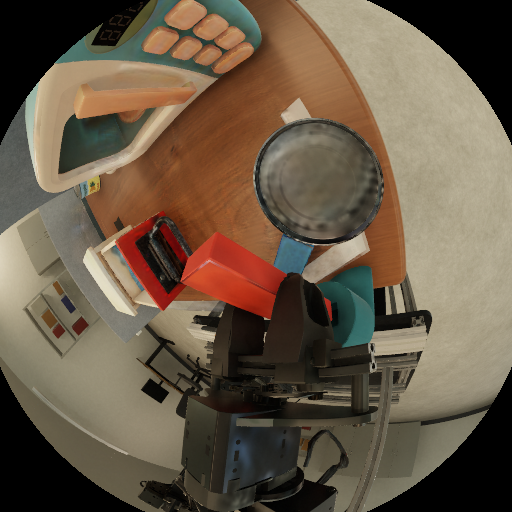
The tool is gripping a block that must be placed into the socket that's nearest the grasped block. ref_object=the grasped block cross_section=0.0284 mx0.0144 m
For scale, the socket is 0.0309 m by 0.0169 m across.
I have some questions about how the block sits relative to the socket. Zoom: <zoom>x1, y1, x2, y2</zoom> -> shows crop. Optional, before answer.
<zoom>190, 210, 390, 410</zoom>
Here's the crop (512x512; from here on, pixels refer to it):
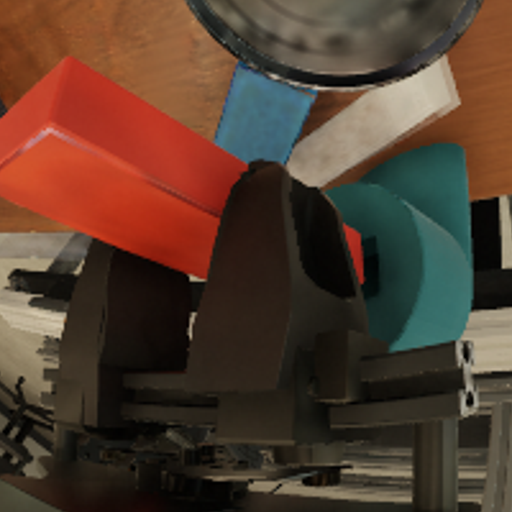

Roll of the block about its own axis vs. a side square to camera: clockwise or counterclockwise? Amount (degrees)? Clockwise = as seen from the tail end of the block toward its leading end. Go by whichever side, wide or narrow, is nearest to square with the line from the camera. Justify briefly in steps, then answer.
Across its leading end, its midline runs from [316, 246] to [318, 296]
Square to the camera, that would run from [328, 246] to [305, 295]
So it's rolled about 33° counterclockwise
Final answer: Counterclockwise, 33°
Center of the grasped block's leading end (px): [317, 271]
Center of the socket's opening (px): [331, 278]
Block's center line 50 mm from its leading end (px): [182, 208]
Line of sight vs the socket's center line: 39°
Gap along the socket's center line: 6.8 mm
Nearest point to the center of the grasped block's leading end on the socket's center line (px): [316, 272]
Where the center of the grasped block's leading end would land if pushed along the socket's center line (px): [332, 277]
